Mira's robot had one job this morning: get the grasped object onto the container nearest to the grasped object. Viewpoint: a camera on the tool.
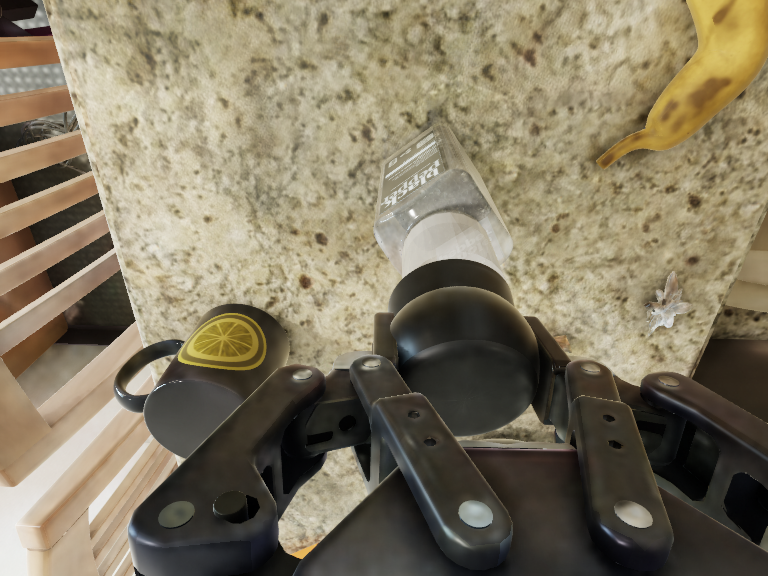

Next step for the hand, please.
Tilt the grasped object's back end 9° nearer to the camera, pivoting on its leading end. Move the grasped object 2.8 mm to the right. Then push it straight on.
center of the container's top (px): (455, 299)
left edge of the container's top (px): (402, 308)
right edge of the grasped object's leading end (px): (512, 298)
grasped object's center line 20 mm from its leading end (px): (455, 346)
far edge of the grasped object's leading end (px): (457, 351)
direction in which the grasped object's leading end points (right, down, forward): [0.00, -0.62, 0.78]
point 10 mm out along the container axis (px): (457, 313)
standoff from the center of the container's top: 6.1 mm
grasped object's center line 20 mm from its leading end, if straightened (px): (454, 339)
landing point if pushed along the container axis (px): (448, 300)
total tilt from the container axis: 9°
